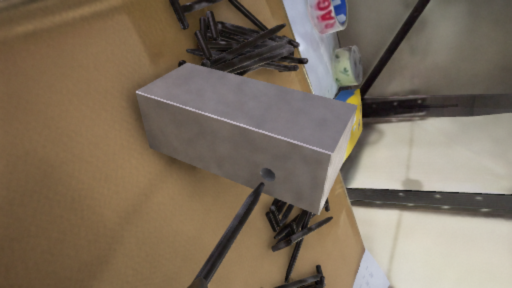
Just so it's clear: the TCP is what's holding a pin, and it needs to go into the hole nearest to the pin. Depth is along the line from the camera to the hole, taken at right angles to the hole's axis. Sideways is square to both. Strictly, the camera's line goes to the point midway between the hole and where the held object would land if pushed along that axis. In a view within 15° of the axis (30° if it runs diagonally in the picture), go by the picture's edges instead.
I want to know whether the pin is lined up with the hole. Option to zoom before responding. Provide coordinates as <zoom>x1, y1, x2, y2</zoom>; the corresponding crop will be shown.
<zoom>210, 140, 310, 240</zoom>
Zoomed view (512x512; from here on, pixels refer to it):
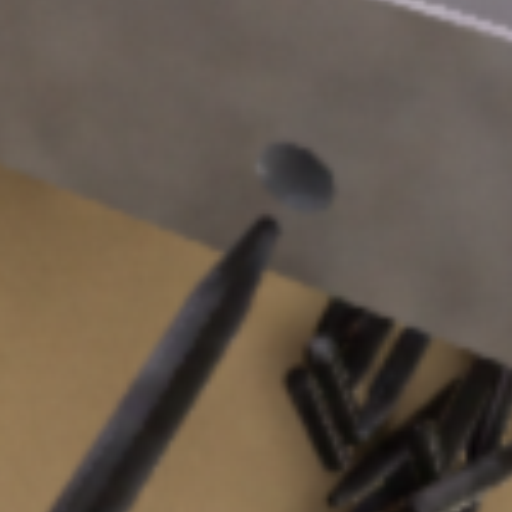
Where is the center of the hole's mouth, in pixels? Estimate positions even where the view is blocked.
(296, 178)
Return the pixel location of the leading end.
(272, 220)
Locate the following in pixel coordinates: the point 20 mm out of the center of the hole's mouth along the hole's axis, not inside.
(170, 353)
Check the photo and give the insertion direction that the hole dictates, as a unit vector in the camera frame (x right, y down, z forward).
[0.46, -0.54, 0.71]
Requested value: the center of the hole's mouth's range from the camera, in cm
12.3 cm
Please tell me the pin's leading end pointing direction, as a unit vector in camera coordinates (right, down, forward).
[0.48, -0.67, 0.57]
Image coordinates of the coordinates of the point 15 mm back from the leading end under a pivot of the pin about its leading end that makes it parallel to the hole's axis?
(180, 348)
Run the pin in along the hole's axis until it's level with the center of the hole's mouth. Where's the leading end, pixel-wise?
(279, 210)
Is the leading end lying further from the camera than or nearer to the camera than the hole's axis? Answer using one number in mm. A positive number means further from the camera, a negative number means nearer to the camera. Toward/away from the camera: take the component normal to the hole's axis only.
4.3
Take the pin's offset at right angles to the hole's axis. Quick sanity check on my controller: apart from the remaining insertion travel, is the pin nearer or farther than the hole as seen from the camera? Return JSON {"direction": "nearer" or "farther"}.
{"direction": "farther"}
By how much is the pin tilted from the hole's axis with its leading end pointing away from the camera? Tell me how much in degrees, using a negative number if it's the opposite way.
-10
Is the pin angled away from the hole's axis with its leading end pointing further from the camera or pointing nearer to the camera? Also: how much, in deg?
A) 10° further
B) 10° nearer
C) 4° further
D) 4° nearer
B
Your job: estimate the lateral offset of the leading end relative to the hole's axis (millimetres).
4.3 mm
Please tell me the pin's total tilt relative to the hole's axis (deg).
11°
